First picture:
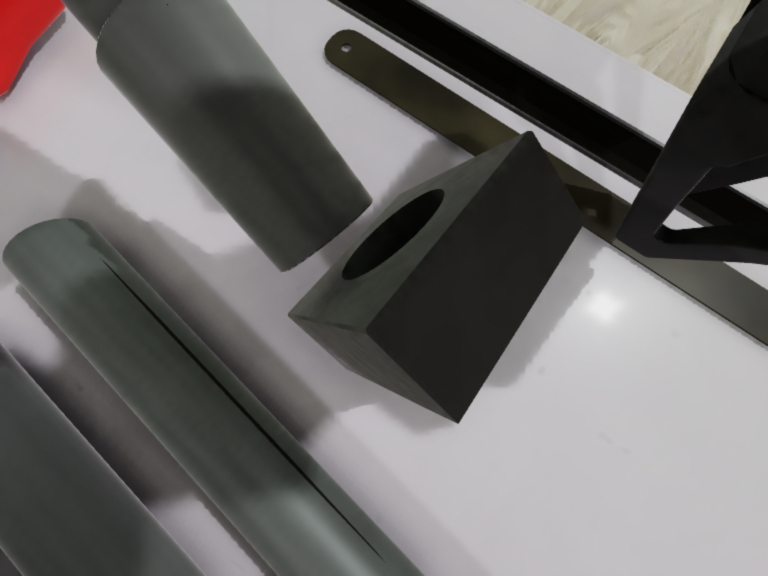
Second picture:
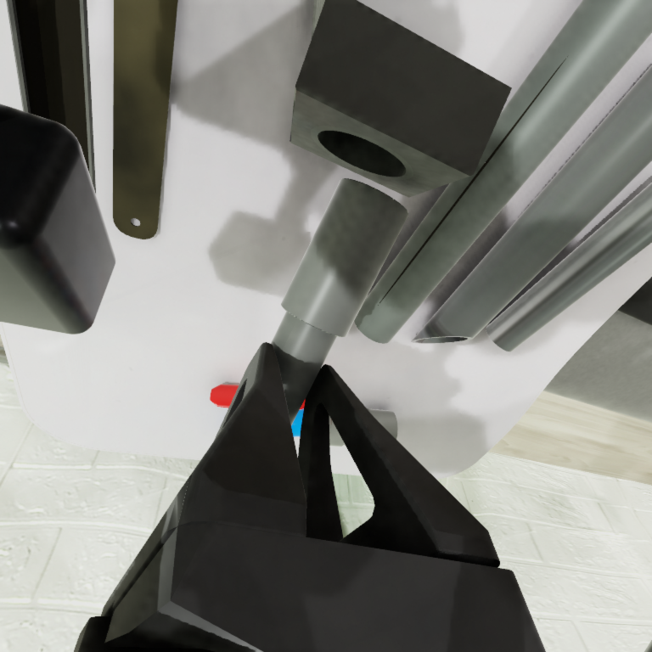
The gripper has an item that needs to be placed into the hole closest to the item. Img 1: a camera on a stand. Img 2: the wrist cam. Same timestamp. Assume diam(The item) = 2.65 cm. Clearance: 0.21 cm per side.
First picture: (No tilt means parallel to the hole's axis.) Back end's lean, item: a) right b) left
a
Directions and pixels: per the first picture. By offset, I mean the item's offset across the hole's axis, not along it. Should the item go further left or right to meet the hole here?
right
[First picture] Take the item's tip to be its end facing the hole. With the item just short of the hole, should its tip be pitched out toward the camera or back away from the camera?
Back away from the camera
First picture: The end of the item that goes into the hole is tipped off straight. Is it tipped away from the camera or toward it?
toward
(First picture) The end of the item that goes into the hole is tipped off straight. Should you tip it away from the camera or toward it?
away
